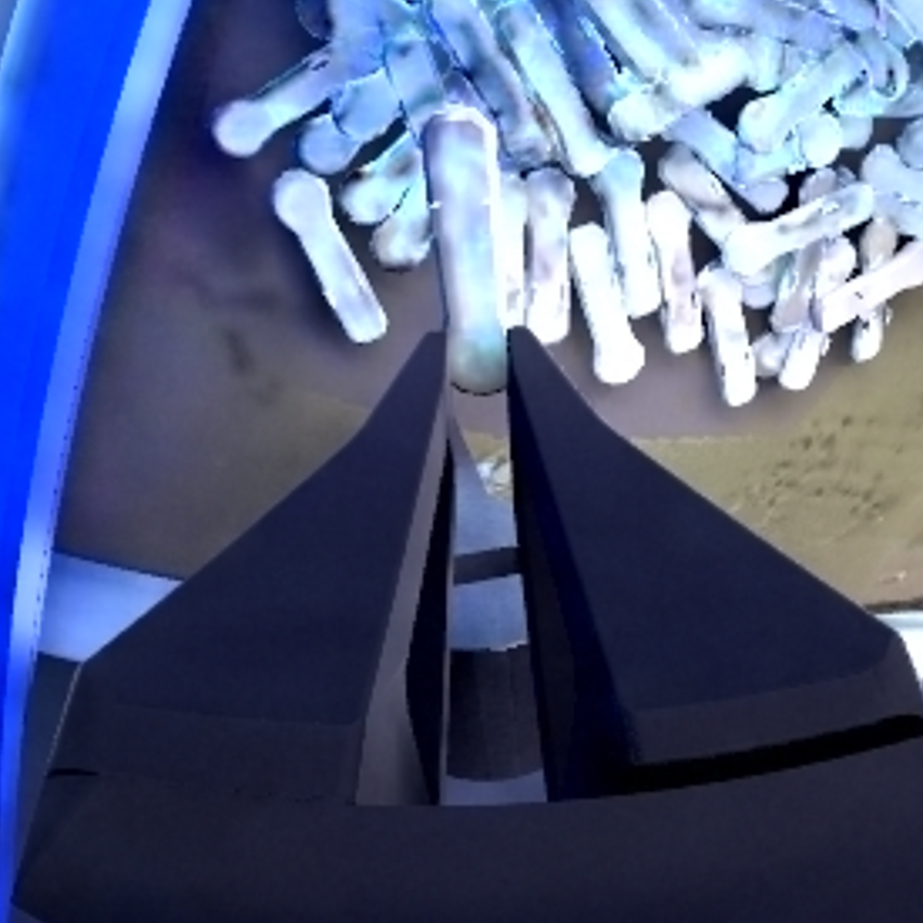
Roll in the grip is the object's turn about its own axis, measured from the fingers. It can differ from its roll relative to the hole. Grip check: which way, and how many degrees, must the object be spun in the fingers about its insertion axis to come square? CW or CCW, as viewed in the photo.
CCW 7.1°

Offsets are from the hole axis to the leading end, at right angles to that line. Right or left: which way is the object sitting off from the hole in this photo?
right

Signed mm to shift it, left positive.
4.1 mm

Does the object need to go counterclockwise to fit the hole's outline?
Yes
